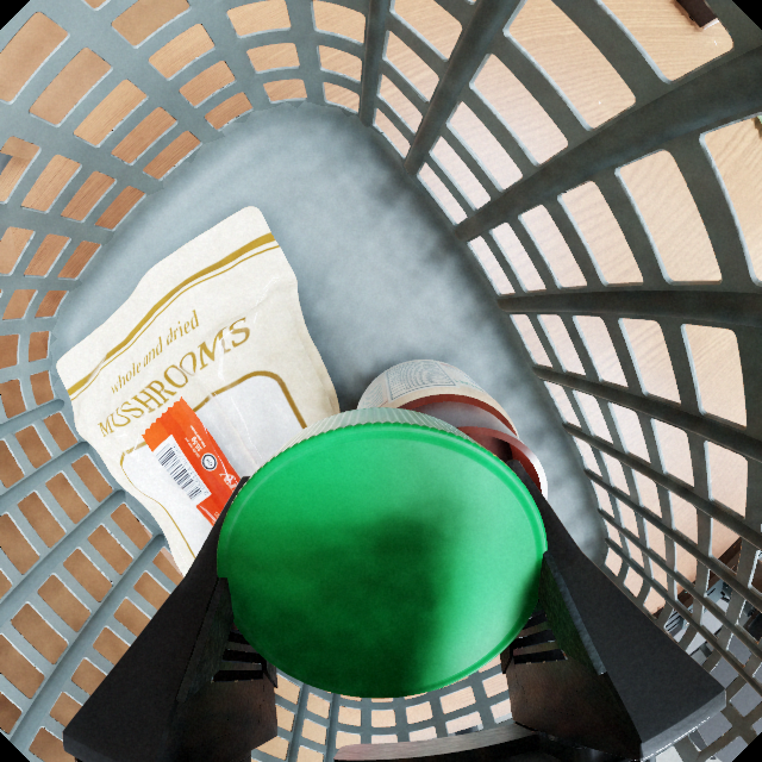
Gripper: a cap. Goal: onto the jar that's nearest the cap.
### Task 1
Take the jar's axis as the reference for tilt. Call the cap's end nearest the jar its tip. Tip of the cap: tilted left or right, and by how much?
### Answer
Left by 3°

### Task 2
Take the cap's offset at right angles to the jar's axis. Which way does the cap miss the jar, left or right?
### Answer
left

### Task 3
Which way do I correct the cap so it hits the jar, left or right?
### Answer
right

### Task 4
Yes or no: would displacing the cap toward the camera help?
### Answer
No

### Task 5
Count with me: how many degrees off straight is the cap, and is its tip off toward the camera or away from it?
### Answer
13 degrees, away from the camera.

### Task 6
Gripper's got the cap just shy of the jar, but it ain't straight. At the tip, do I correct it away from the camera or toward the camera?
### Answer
Toward

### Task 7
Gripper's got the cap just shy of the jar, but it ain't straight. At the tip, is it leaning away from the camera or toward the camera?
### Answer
Away
